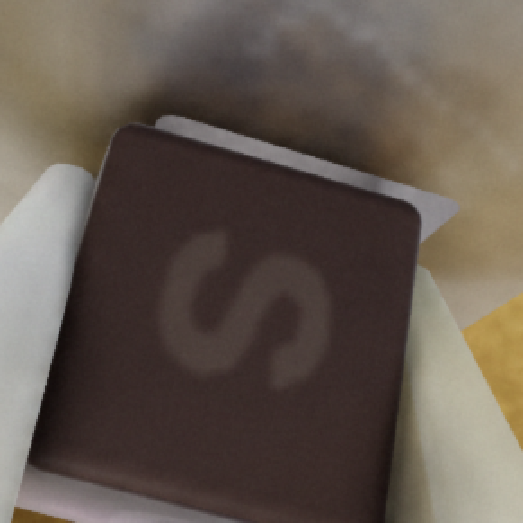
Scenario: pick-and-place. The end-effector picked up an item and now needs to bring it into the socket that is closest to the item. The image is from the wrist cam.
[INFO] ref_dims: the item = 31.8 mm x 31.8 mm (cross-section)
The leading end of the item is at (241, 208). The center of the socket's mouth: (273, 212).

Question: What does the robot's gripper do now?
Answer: Shift the item 4 mm right and 4 mm away from the camera. Then slide it straight in.
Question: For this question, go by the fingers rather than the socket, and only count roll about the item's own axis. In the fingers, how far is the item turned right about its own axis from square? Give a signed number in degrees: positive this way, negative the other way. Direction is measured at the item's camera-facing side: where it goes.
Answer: -1
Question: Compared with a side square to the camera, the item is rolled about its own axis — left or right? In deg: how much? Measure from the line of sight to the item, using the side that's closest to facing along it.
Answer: right, 9 deg
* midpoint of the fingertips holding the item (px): (221, 276)
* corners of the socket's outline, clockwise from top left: (161, 110), (467, 203), (361, 293), (111, 219)
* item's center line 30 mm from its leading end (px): (174, 507)
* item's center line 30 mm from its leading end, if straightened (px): (175, 506)
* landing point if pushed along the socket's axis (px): (245, 190)
